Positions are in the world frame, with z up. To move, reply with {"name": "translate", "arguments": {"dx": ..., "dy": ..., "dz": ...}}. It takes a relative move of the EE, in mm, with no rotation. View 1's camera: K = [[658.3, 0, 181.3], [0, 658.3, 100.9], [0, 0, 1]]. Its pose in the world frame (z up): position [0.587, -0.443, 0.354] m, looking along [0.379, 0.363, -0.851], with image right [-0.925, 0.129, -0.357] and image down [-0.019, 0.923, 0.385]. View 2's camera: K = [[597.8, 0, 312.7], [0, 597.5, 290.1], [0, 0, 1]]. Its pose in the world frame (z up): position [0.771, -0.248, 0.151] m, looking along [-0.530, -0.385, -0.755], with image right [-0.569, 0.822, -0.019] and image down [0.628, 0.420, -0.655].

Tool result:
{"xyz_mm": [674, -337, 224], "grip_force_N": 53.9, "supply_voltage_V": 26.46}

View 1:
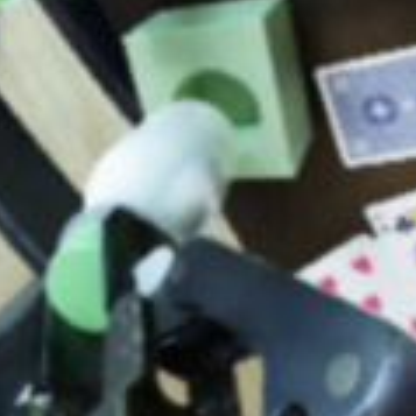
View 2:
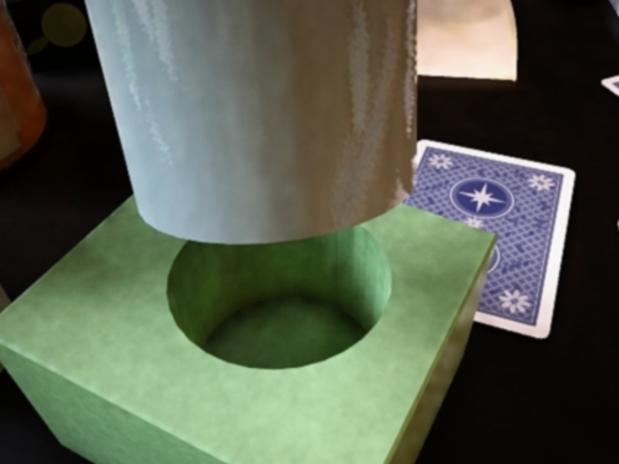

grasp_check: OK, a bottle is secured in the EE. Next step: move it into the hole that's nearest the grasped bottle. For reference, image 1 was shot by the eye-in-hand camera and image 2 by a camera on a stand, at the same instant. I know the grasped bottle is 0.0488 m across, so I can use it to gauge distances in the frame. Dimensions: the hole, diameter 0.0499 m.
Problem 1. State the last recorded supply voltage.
26.46 V

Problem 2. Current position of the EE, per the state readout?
[674, -337, 224]

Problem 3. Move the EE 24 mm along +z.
{"name": "translate", "arguments": {"dx": 0, "dy": 0, "dz": 24}}
